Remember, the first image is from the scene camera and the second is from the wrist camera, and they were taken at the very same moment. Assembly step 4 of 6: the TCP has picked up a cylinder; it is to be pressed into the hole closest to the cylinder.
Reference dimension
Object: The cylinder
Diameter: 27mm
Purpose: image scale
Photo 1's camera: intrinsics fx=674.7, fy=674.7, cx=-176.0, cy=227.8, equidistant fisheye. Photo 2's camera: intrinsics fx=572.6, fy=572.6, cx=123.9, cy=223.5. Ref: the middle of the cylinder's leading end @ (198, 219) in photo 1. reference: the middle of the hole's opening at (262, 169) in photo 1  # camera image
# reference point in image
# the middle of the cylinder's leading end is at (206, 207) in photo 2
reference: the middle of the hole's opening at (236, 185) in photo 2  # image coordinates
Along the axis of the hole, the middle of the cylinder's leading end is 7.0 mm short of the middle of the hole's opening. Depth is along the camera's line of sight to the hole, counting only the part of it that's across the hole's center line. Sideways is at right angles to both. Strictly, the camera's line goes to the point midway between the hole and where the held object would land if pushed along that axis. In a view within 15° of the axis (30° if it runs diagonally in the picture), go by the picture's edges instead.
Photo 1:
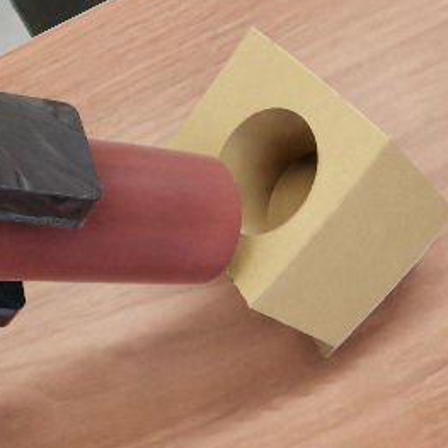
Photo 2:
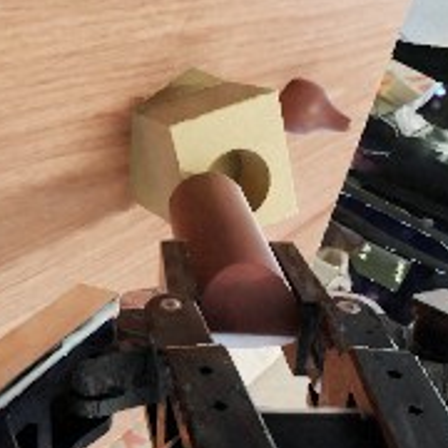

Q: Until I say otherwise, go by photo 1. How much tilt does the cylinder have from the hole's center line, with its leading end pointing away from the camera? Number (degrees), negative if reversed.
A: -2

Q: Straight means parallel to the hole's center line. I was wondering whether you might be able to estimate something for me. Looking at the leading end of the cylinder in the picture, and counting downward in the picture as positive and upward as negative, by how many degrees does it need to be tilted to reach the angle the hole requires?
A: +17°

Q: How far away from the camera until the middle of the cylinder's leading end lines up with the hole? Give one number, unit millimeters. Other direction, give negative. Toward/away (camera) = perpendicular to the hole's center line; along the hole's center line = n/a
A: -3

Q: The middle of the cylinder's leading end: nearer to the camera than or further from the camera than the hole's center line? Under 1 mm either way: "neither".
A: further
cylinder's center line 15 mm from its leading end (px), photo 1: (142, 214)
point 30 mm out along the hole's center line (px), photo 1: (172, 110)
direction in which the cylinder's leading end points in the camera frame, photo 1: [0.99, 0.05, 0.16]
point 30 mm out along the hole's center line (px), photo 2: (278, 208)
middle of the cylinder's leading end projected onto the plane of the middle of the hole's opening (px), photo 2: (198, 201)
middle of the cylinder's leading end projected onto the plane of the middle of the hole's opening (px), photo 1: (218, 229)
